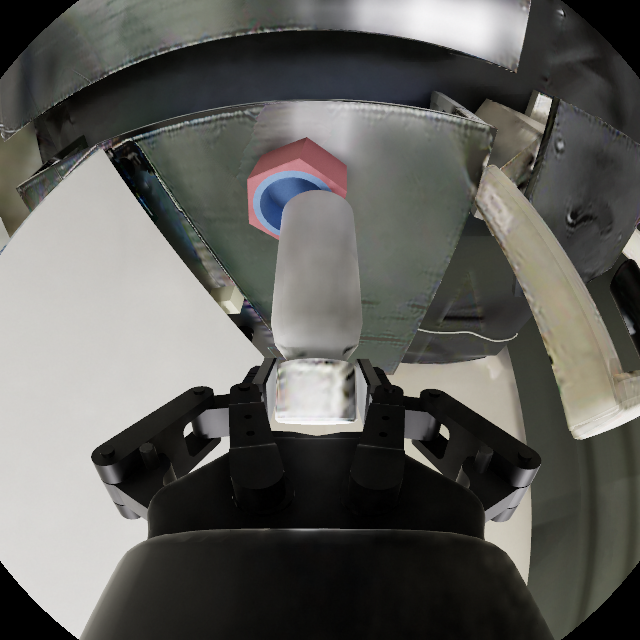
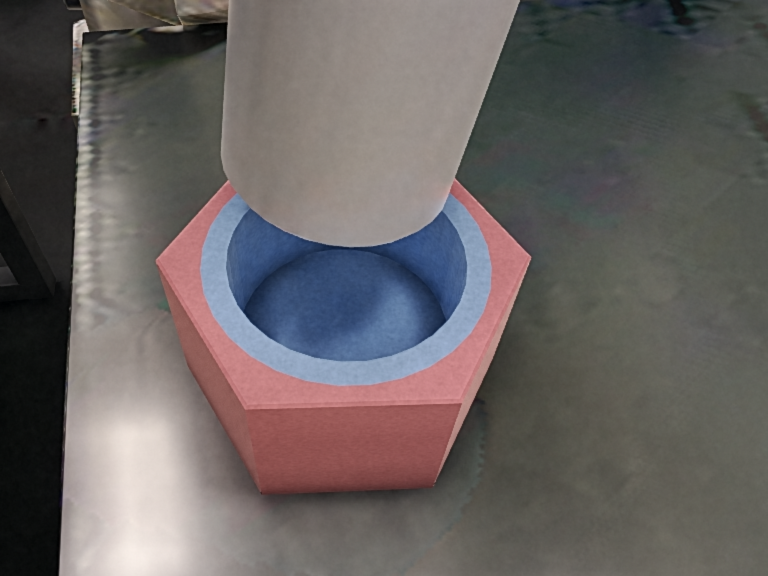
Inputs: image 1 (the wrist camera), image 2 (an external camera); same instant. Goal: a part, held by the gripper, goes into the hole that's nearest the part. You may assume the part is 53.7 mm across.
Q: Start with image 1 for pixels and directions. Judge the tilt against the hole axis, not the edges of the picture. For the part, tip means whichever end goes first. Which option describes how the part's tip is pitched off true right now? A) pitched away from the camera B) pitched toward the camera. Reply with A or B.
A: B
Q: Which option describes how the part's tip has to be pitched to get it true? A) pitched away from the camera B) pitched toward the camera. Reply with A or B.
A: A
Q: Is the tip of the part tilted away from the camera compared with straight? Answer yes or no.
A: no
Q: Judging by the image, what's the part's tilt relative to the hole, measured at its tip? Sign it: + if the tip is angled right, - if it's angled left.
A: -6°
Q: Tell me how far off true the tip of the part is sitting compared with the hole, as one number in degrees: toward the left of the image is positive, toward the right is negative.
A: 6°
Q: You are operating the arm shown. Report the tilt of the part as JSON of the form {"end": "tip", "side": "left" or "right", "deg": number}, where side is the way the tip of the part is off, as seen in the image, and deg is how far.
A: {"end": "tip", "side": "left", "deg": 6}
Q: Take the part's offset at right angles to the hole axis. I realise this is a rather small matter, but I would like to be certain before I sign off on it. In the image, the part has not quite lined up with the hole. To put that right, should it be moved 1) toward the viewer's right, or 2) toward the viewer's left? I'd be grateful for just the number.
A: 2
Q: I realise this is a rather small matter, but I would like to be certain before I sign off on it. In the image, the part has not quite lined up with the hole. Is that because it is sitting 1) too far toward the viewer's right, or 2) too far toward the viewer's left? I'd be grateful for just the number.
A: 1
